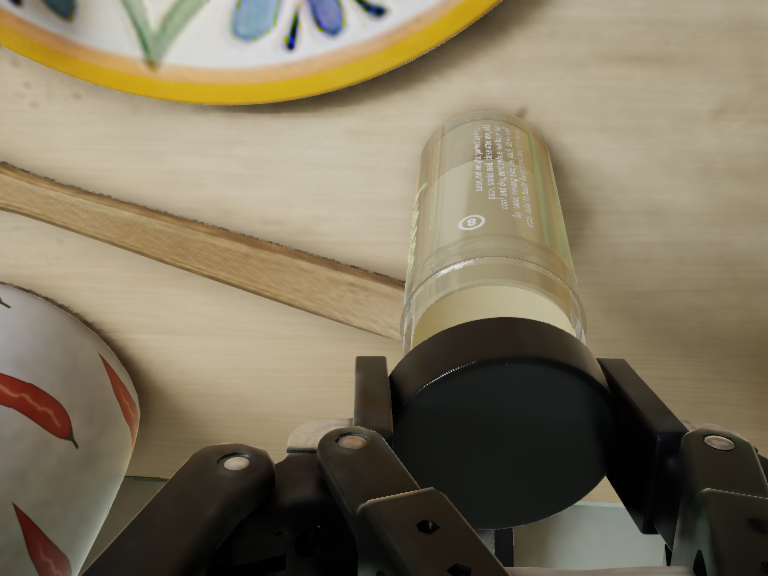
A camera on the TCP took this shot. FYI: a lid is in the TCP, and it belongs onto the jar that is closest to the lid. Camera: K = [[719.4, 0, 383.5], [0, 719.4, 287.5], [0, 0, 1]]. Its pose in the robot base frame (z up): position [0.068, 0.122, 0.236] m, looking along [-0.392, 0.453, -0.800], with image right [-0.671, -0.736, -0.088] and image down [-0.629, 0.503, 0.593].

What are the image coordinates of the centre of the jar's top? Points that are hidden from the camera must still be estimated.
x=492, y=352
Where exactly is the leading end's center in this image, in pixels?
x=491, y=409
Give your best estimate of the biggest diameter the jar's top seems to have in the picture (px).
184 px
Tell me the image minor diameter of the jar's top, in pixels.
137 px
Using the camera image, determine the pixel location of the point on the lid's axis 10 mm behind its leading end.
x=499, y=441
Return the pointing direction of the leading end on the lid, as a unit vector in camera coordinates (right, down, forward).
[-0.05, -0.54, 0.84]
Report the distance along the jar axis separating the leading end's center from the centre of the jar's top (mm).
23.3 mm
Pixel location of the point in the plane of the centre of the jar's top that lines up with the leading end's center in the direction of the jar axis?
x=488, y=340
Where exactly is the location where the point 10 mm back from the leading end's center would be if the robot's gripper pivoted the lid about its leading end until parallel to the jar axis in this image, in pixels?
x=492, y=443
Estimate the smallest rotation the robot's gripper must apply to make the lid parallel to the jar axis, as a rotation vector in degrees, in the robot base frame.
[-8, 3, 0]
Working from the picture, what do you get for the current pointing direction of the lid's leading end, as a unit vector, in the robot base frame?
[0.04, 0.14, -0.99]
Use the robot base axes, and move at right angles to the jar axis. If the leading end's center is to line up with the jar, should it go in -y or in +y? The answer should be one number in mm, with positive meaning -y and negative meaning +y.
-1.4
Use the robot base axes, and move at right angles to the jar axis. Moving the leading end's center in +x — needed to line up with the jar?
No
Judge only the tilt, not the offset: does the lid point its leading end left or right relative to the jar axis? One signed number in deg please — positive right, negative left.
-8
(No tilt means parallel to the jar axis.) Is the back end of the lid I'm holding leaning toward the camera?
Yes.
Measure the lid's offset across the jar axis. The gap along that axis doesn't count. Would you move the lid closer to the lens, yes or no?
No
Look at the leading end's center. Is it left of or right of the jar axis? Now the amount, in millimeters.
Left, 0.9 mm
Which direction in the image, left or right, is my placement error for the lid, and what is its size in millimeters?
Left, 0.9 mm
